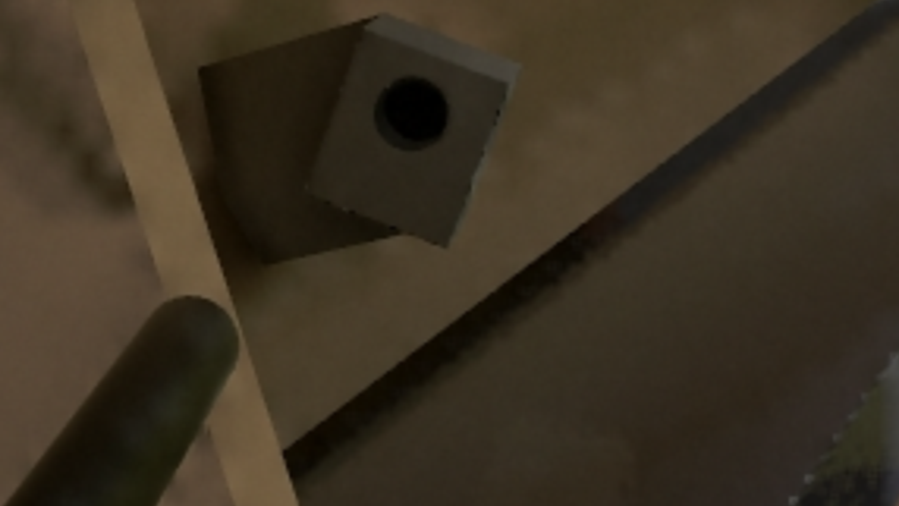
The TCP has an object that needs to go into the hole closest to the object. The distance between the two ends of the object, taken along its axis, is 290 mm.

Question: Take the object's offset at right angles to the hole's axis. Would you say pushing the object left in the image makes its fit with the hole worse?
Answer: No
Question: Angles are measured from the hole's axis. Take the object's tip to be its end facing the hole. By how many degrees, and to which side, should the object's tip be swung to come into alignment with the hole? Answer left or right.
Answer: 3 degrees, right
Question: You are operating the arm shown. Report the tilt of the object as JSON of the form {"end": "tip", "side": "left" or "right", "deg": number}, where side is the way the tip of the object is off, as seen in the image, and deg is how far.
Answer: {"end": "tip", "side": "left", "deg": 3}
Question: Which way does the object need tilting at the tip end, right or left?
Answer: Right
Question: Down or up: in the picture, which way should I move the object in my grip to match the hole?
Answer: down
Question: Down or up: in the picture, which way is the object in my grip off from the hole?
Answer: up
